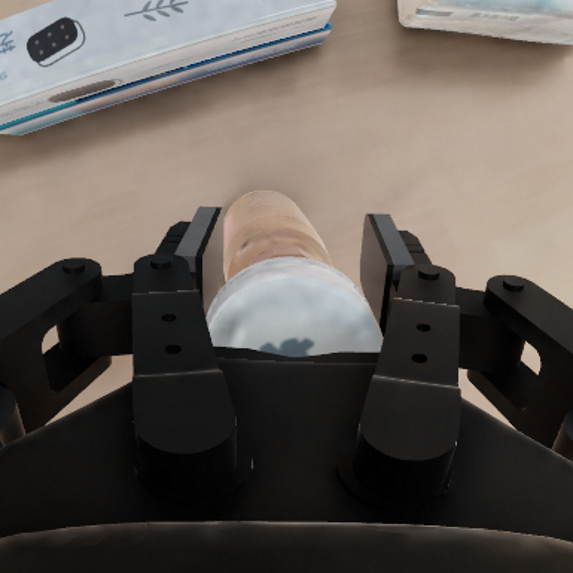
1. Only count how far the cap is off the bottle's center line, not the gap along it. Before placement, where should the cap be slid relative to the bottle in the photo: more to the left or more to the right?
It should be slid more to the right.

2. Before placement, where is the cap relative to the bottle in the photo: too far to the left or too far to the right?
It's too far to the left.

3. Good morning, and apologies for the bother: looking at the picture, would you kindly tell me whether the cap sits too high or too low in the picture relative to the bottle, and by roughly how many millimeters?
Too high, by 8.3 mm
